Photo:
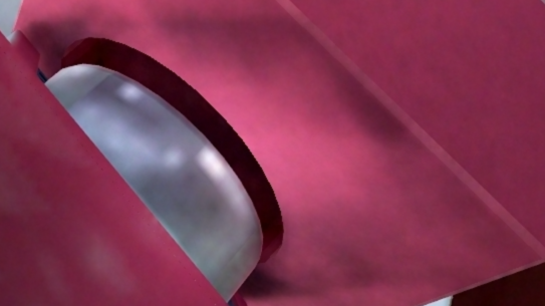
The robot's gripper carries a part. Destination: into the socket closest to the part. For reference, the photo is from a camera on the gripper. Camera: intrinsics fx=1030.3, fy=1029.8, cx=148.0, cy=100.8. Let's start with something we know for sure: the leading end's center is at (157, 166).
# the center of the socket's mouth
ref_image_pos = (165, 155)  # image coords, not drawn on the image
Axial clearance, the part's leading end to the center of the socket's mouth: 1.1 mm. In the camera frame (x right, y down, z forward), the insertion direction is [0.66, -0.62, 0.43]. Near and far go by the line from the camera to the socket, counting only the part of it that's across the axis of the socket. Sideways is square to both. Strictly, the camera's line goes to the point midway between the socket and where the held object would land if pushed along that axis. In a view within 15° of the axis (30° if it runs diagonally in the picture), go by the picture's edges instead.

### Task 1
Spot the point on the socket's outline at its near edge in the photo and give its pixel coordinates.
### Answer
(214, 107)

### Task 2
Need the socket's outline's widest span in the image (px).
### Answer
294

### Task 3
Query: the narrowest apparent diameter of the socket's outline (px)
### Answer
120

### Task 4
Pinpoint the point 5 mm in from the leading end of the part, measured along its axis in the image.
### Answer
(137, 187)

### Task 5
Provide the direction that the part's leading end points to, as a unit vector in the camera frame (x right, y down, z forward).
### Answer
[0.65, -0.63, 0.42]

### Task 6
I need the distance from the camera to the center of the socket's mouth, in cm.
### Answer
16.6 cm

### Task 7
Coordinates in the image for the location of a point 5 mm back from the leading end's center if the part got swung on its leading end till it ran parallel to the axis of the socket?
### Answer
(137, 186)

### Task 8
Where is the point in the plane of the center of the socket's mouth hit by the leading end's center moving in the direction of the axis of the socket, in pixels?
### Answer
(162, 162)

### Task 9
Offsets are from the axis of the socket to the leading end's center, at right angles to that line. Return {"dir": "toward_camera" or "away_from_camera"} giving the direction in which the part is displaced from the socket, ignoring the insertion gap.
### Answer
{"dir": "away_from_camera"}

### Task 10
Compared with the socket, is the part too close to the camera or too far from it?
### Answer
Too far

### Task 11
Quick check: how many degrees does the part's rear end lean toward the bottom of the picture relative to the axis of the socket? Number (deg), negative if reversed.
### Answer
1

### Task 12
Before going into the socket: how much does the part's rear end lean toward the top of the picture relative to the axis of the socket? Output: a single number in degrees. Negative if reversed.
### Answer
-1

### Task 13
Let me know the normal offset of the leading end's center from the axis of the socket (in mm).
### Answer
3.0
